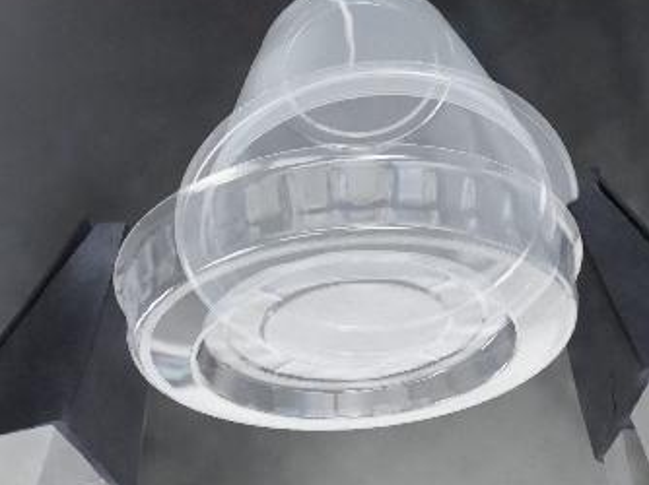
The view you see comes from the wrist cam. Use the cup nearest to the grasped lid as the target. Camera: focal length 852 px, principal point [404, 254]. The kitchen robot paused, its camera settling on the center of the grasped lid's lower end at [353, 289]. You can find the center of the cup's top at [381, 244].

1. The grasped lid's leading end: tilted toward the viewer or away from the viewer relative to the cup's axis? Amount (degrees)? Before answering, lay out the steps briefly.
Leading end at [353, 289]
10 mm back along its center line: [360, 378]
If it were straight, that would be at [360, 364]
The difference has a component of 15.8 px away from the viewer
At about 6.52 px/mm, that's 15.8 / 6.52 = 2.4 mm
Its back end leans asin(2.4 / 10) = 14° that way, so its leading end points toward the viewer
So: 14° toward
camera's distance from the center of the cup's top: 9.2 cm
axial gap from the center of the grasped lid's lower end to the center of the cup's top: 5.9 mm
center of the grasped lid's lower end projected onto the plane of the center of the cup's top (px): [350, 249]
